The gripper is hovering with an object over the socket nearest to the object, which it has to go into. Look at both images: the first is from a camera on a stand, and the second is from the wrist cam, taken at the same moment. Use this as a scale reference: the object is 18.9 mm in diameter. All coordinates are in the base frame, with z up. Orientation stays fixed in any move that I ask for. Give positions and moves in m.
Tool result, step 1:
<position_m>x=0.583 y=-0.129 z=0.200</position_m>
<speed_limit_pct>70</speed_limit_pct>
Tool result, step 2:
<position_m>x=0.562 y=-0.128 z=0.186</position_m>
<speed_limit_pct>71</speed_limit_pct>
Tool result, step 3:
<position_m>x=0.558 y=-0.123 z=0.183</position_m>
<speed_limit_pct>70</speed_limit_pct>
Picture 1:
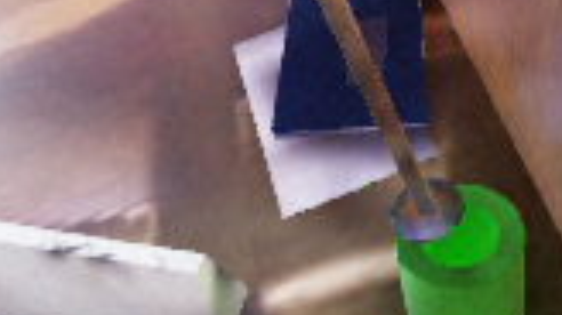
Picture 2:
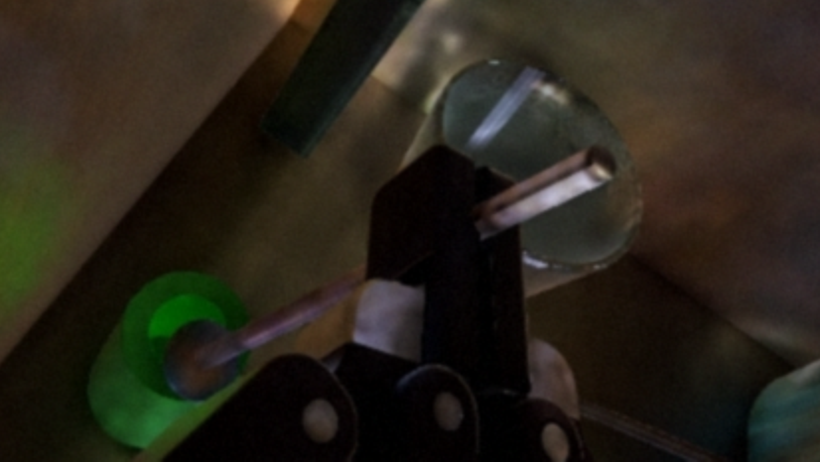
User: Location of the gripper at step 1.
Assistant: x=0.583 y=-0.129 z=0.200
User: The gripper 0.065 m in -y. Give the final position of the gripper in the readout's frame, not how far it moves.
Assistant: x=0.558 y=-0.188 z=0.183
